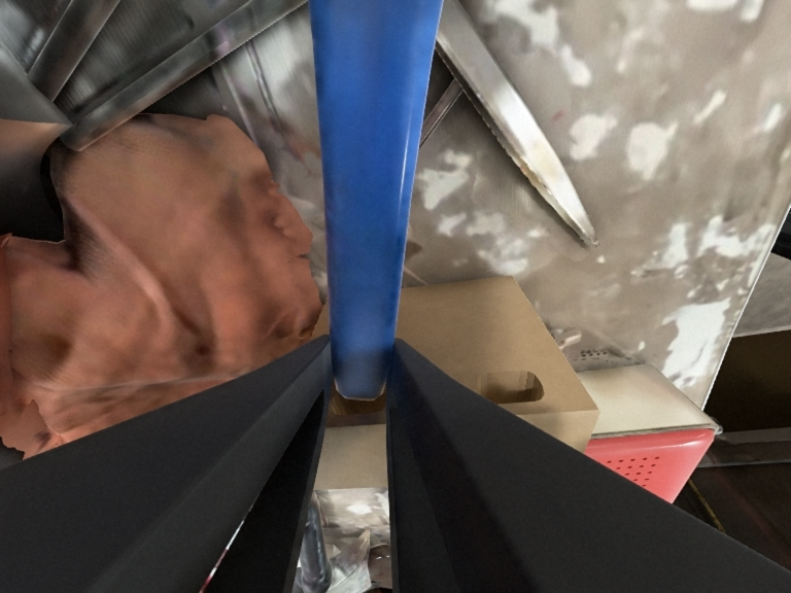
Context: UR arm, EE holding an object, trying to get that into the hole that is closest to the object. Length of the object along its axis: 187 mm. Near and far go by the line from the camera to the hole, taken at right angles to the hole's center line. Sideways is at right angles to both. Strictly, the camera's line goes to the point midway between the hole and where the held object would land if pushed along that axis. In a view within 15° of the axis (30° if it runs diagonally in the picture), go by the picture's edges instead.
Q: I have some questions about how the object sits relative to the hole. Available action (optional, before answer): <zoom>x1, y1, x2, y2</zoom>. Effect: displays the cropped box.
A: <zoom>220, 230, 460, 470</zoom>
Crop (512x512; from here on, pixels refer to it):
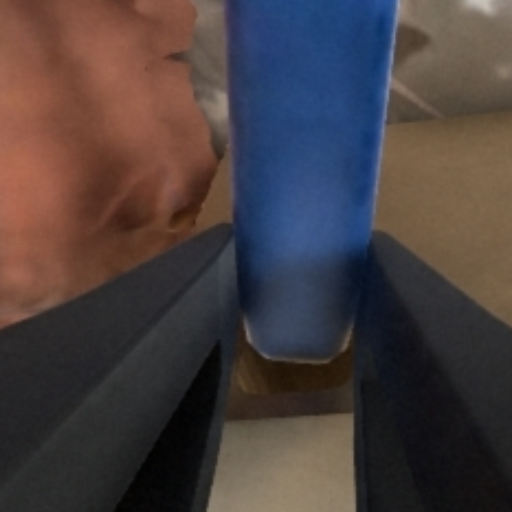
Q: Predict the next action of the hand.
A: Swing the object's tail end 11 deg left and 13 deg to the far side, pivoting on its leading end. Then guide it straight in.
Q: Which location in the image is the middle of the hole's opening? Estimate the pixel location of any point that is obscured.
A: [298, 357]
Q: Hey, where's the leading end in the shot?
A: [298, 347]
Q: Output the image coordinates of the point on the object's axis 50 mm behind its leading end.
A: [312, 61]
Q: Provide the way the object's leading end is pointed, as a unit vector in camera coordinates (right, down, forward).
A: [-0.11, 0.75, 0.65]
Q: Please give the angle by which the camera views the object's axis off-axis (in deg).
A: 30 deg
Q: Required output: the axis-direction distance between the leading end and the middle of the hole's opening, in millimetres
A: 2.6 mm
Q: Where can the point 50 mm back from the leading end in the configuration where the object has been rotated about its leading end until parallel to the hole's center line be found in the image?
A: [186, 32]
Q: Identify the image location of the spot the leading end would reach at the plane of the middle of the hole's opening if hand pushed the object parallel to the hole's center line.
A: [302, 358]
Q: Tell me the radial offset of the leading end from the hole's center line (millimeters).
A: 0.6 mm
